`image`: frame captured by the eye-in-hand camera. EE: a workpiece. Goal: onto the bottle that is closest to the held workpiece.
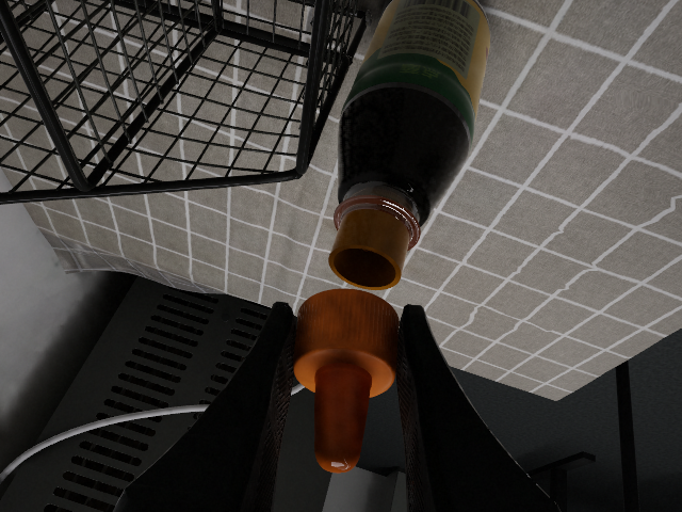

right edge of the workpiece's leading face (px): [397, 328]
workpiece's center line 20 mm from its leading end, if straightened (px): [330, 379]
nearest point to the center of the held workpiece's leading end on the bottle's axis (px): [349, 320]
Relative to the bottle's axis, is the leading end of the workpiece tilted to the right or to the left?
left
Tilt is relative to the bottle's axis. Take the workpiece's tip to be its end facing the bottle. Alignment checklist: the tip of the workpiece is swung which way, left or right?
left
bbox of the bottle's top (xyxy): [328, 245, 400, 290]
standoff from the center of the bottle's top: 20 mm
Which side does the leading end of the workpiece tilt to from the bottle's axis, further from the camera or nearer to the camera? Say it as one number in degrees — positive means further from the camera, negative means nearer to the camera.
9.0
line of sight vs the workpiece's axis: 53.9 degrees
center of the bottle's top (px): [364, 268]
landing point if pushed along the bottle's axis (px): [363, 268]
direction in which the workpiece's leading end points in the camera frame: [0.08, -0.72, 0.69]
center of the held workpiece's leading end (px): [348, 320]
